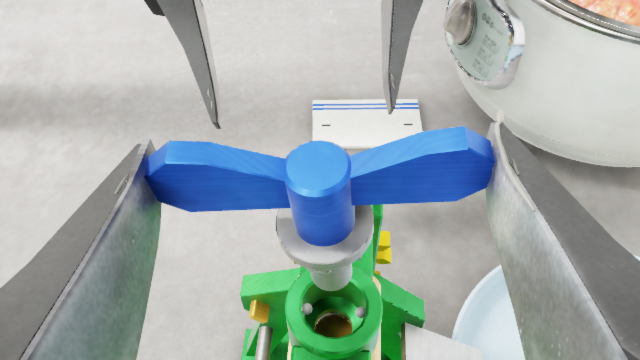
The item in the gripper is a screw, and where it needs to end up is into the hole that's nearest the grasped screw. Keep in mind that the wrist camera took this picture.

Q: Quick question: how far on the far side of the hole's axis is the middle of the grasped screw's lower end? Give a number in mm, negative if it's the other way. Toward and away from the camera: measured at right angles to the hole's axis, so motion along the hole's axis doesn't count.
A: 3

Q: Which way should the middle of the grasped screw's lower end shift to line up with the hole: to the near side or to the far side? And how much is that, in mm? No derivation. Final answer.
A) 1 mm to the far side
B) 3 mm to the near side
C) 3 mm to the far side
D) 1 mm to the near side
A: B

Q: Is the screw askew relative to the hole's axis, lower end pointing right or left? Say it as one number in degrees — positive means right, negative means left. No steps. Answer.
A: 4

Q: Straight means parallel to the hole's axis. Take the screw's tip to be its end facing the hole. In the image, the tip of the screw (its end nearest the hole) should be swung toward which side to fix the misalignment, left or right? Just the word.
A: left

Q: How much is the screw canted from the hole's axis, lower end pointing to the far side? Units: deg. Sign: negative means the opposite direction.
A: 2

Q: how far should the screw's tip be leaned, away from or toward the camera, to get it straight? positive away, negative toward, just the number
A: -2°
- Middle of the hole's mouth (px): (333, 305)
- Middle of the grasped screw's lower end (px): (331, 273)
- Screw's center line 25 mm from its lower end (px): (325, 230)
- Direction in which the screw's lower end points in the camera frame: [0.08, 0.58, 0.81]
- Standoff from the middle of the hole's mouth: 14 mm
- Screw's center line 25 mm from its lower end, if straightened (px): (332, 227)
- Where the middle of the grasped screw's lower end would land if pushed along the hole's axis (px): (331, 295)
